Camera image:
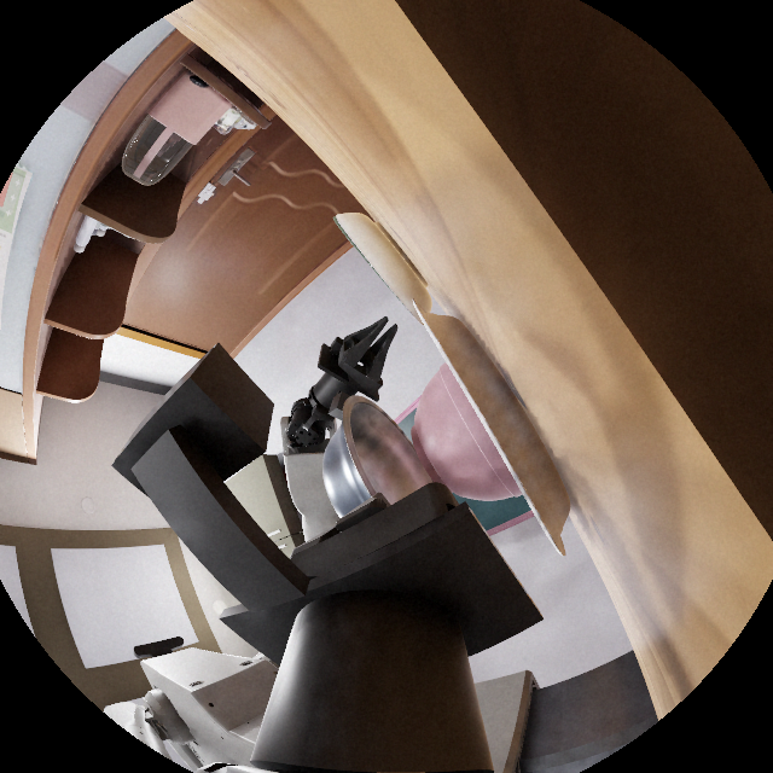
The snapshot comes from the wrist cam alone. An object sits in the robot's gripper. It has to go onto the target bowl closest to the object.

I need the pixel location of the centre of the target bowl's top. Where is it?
[433, 458]

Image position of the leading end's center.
[405, 470]

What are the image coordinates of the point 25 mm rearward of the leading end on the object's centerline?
[381, 483]

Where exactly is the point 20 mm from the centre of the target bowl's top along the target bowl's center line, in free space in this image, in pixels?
[414, 469]

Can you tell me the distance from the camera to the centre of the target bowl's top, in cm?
25.3 cm

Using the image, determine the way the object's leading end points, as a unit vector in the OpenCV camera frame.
[0.80, -0.56, -0.21]

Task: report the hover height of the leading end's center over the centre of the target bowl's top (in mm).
25

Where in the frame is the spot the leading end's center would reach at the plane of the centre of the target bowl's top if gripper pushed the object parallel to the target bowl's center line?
[429, 456]

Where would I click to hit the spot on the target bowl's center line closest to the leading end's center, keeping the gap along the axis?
[409, 472]

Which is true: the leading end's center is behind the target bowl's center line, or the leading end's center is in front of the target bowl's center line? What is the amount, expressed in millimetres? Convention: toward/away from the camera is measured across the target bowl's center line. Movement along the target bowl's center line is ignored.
Can't tell exactly from this view: probably between 10 mm in front and 5 mm behind. I'd look again from closer, or from another side.

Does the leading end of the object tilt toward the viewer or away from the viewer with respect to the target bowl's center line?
away

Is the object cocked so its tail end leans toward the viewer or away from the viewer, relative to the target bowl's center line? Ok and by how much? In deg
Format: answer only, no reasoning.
4° toward

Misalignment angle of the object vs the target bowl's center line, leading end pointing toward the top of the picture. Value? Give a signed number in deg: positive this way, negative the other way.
2

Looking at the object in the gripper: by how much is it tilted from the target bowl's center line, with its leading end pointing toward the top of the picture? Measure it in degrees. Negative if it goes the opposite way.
2
